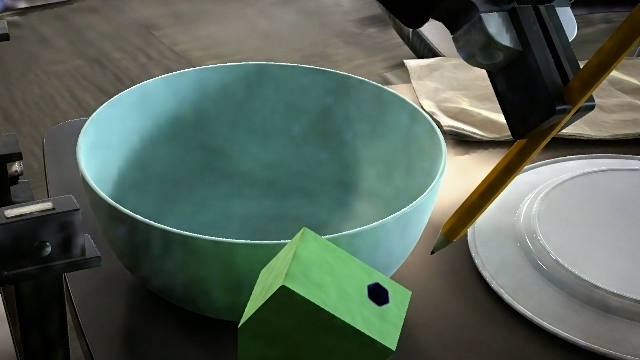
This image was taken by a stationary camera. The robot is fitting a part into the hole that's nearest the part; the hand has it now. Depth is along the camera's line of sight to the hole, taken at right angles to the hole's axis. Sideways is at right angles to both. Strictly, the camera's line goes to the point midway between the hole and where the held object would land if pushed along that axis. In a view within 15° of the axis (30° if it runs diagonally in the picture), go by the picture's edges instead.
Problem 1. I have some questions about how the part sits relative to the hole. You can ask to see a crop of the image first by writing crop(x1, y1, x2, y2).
crop(360, 180, 500, 320)
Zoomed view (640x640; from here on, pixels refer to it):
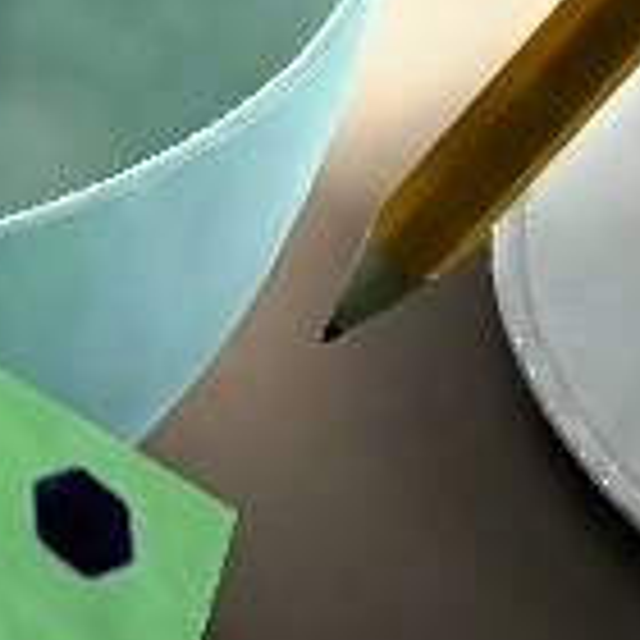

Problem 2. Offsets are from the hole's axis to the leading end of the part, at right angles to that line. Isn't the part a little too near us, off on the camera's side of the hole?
No

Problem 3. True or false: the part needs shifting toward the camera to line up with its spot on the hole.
True

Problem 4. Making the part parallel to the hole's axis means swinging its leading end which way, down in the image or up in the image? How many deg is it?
5 degrees up

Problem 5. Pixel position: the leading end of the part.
(324, 340)

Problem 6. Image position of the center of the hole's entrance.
(83, 522)

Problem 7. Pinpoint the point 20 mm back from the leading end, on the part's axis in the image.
(453, 196)

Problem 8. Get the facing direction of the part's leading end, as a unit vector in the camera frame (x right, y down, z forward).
[-0.43, 0.59, 0.69]

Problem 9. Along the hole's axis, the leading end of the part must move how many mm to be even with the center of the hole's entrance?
26.1 mm

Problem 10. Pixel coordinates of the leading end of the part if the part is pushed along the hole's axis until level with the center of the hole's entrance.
(149, 491)
